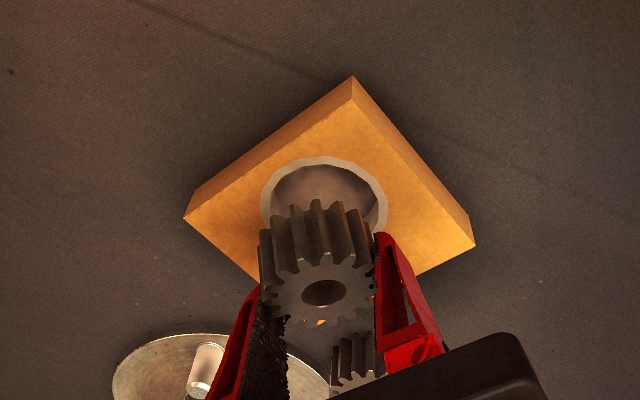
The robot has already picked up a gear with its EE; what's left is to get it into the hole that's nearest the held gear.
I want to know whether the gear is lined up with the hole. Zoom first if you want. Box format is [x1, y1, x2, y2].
[230, 110, 430, 310]
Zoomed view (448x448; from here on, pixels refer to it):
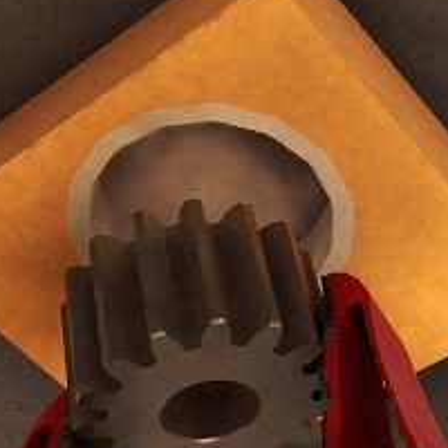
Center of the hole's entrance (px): (209, 226)
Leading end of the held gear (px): (187, 289)
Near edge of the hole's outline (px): (222, 122)
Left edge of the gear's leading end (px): (59, 296)
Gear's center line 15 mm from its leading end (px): (200, 359)
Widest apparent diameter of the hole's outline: 247 px
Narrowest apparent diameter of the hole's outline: 195 px
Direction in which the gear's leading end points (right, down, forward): [-0.15, -0.69, 0.71]
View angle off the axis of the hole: 38°
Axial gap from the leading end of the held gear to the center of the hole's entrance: 16.7 mm
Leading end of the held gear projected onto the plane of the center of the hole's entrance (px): (194, 228)
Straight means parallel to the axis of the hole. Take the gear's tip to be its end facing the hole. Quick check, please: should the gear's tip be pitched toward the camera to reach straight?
No
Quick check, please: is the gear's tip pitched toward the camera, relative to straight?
Yes
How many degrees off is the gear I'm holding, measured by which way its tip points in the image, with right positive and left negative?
-13°
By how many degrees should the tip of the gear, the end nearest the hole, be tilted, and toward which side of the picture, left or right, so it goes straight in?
13° to the right
